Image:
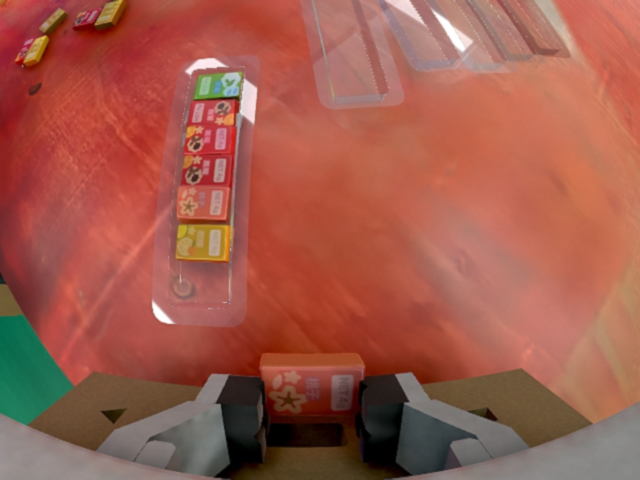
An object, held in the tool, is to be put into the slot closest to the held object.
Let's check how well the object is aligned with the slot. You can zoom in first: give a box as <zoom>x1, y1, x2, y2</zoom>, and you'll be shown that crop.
<zoom>190, 230, 440, 480</zoom>
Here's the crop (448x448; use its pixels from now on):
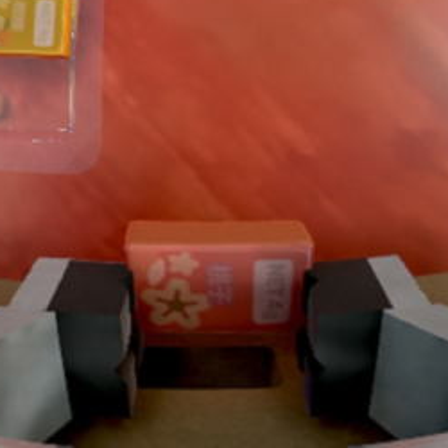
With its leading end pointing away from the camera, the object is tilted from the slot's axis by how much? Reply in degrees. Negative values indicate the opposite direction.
6
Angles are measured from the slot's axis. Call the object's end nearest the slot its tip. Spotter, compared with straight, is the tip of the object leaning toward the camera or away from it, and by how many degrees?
Away from the camera, 6°
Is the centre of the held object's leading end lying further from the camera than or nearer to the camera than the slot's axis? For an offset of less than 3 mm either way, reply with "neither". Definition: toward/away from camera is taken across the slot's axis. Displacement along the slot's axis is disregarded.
neither
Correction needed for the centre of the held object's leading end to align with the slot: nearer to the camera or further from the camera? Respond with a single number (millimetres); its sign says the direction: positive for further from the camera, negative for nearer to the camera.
1
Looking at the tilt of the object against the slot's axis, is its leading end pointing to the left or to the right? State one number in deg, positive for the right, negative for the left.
0
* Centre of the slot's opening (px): (184, 367)
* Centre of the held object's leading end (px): (218, 325)
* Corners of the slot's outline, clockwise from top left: (96, 343), (276, 344), (284, 387), (84, 385)
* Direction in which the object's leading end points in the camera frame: [0.00, 0.98, 0.19]
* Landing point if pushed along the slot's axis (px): (219, 371)
